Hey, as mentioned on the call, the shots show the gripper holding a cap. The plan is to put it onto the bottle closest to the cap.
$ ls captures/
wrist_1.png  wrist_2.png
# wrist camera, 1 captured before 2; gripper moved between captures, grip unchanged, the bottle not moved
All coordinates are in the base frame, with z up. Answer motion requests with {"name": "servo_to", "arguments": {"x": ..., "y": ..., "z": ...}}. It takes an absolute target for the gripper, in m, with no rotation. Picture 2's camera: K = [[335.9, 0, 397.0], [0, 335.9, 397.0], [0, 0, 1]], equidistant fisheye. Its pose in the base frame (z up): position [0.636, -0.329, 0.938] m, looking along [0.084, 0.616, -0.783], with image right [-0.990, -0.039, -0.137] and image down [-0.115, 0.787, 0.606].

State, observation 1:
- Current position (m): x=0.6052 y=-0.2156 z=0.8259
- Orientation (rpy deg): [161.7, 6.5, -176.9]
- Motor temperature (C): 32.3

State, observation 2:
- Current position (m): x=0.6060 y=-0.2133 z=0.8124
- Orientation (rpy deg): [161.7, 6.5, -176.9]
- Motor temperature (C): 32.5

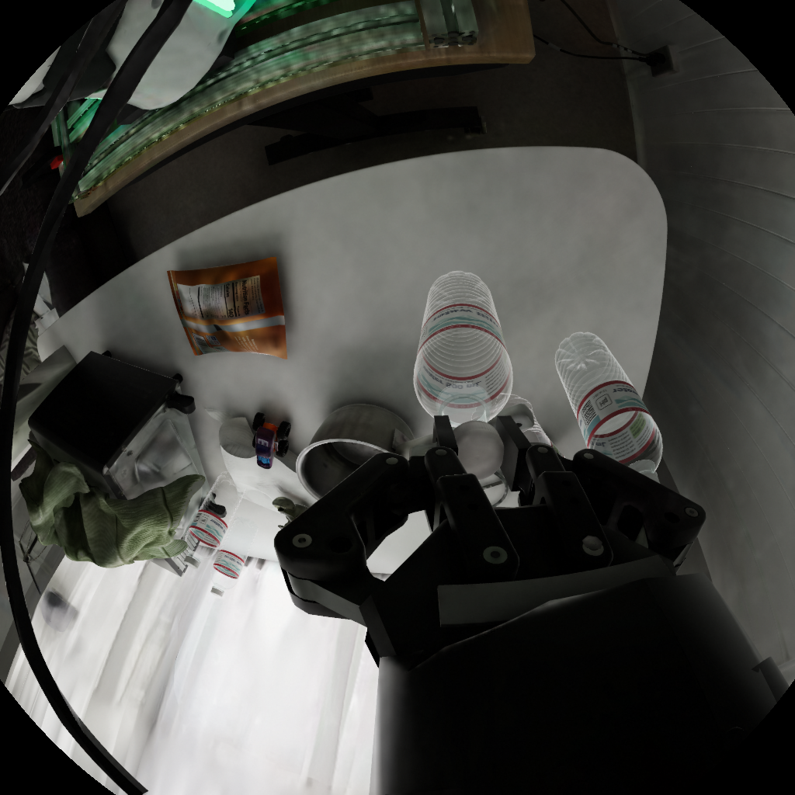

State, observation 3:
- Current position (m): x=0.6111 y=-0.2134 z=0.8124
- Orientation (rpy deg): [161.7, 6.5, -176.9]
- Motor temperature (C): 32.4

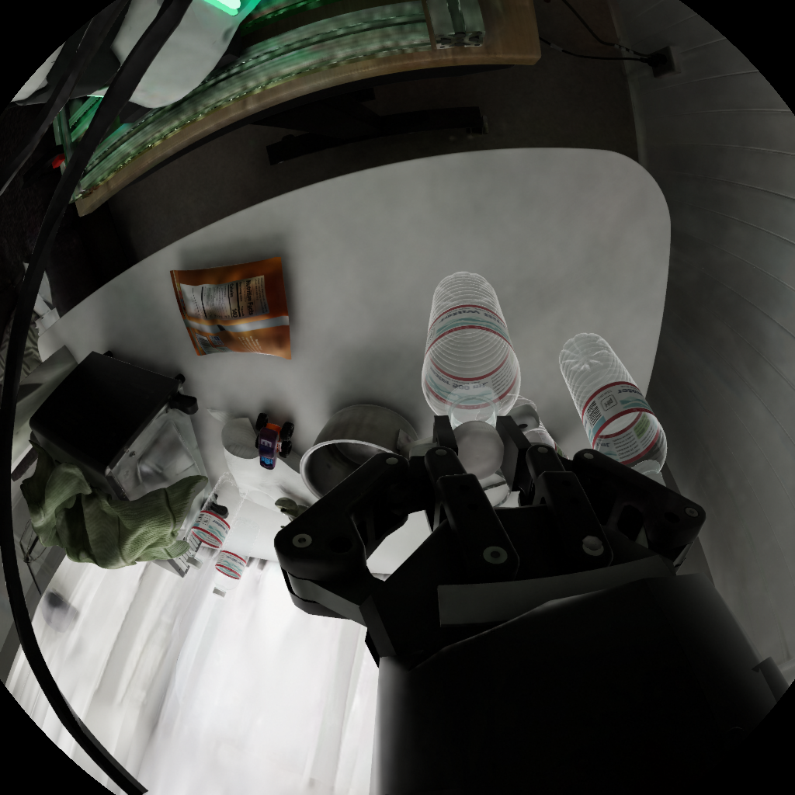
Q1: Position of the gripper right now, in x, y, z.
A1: x=0.6111 y=-0.2134 z=0.8124
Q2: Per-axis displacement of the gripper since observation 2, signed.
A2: x=0.0051 y=-0.0001 z=0.0000
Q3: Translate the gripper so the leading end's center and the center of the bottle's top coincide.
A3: {"name": "servo_to", "arguments": {"x": 0.6104, "y": -0.2133, "z": 0.7903}}
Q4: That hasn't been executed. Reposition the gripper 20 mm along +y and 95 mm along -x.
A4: {"name": "servo_to", "arguments": {"x": 0.5161, "y": -0.1934, "z": 0.8124}}
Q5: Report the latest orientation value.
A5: [161.7, 6.5, -176.9]
